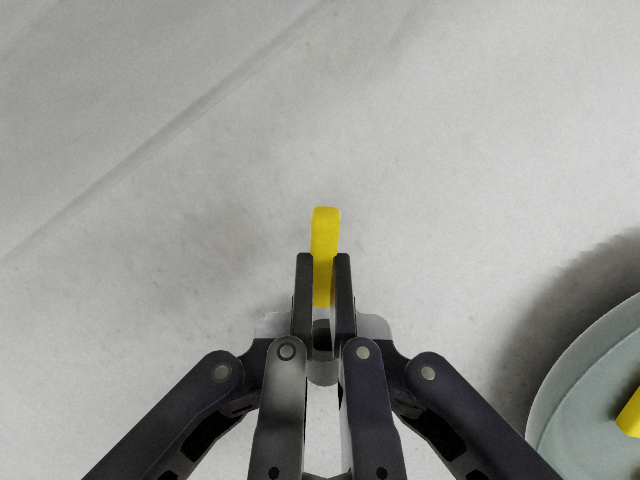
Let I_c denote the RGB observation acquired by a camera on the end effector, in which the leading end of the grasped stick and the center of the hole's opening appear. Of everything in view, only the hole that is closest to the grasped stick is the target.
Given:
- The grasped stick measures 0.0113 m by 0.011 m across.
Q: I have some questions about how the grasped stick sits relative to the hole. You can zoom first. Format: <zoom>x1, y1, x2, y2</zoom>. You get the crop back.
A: <zoom>250, 240, 430, 420</zoom>
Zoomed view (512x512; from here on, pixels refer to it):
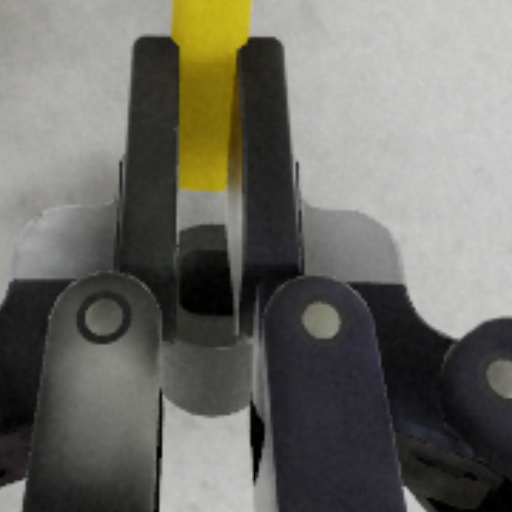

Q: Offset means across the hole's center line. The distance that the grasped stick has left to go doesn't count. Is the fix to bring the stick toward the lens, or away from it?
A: Toward the lens, 3.4 mm.

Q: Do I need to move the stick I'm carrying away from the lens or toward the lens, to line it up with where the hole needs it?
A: I need to move it toward the lens.
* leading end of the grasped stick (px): [202, 170]
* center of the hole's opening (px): [214, 281]
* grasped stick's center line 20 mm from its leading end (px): [206, 90]
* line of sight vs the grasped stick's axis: 37°
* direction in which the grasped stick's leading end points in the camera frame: [-0.03, 0.74, 0.67]
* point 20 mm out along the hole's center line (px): [217, 218]
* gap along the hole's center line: 28.6 mm
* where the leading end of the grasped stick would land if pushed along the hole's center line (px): [199, 265]
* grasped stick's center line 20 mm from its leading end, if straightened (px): [203, 89]
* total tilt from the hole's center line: 1°
